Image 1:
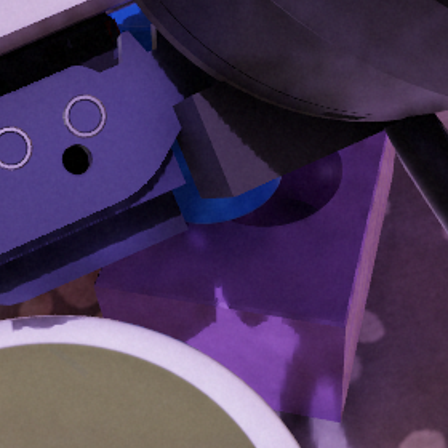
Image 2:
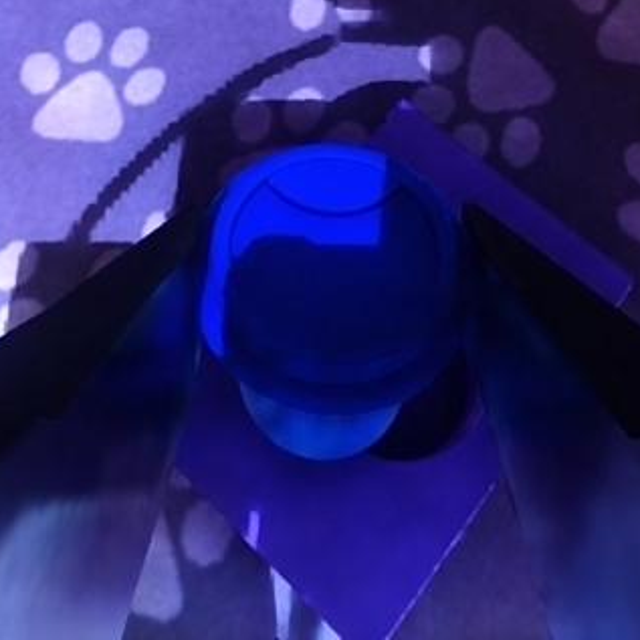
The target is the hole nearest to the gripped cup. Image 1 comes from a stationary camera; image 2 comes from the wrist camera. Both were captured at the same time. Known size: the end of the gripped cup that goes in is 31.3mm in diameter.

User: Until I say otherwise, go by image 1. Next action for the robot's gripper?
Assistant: Swing the gripped cup's upper end 5.2° to the right and 14.5° nearer to the camera, pivoting on its lower end. Move the gripped cup 10.8 mm to the right and 9.1 mm further from the camera. Then slide it straight in.
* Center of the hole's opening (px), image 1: [267, 170]
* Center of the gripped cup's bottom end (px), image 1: [218, 189]
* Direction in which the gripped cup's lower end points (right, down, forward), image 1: [0.25, 0.76, 0.60]
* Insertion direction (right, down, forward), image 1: [0.17, 0.59, 0.79]
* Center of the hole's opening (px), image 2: [398, 355]
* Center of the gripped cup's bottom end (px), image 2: [321, 375]
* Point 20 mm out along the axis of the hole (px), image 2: [411, 339]
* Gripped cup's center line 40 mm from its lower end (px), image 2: [332, 261]
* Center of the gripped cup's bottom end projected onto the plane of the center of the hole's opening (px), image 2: [320, 378]
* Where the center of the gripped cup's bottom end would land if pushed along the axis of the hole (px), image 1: [220, 205]
